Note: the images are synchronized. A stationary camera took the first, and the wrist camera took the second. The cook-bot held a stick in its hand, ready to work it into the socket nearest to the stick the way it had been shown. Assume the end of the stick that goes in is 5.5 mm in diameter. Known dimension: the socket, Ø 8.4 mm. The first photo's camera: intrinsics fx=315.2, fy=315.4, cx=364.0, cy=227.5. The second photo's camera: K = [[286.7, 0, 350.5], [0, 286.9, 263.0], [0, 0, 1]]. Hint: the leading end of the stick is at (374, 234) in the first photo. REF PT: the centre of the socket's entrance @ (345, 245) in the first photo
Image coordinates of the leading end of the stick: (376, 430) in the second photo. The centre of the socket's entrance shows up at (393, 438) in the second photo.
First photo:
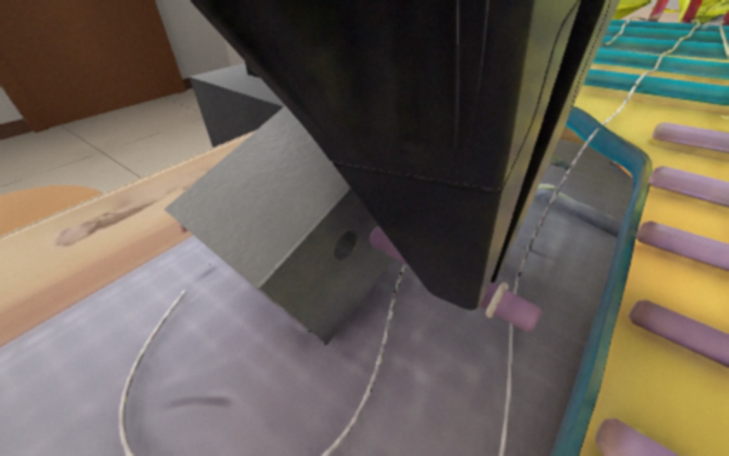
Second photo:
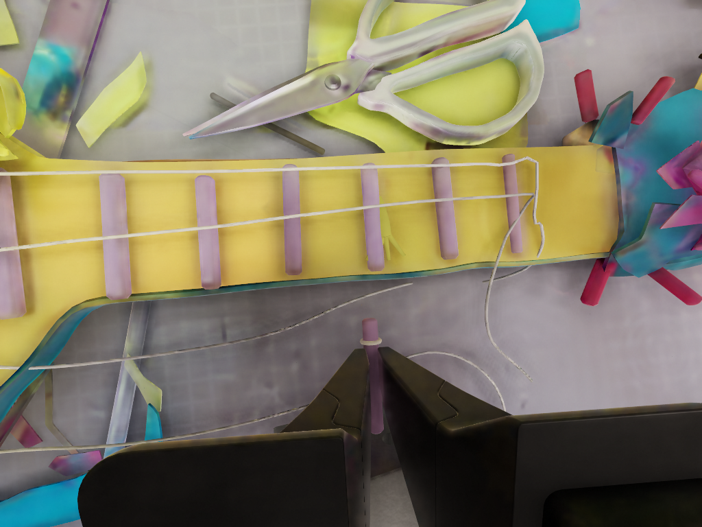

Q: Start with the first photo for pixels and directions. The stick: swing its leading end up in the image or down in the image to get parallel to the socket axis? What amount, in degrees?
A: 1° up
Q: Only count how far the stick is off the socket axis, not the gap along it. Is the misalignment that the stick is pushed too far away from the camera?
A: Yes
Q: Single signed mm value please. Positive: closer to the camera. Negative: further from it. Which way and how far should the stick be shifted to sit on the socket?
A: 2.9
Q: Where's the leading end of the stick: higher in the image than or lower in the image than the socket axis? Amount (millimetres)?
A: 6.0 mm higher
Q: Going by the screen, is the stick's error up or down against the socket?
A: The error is up on the screen.
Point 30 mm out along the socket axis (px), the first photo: (452, 310)
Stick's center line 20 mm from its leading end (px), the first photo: (444, 272)
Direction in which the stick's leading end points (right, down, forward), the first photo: [-0.77, -0.41, 0.49]
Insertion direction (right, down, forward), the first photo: [-0.77, -0.42, 0.48]
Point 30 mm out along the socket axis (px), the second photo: (388, 355)
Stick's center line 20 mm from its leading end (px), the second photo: (372, 374)
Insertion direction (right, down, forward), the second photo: [0.06, 1.00, -0.04]
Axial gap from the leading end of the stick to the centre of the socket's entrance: 4.1 mm
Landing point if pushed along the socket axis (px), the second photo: (376, 442)
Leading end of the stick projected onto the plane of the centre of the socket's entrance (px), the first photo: (362, 227)
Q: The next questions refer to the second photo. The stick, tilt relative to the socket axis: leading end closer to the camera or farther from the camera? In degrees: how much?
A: 1° farther
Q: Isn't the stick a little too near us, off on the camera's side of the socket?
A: Yes
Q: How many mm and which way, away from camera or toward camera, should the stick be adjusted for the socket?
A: 2.4 mm away from the camera.
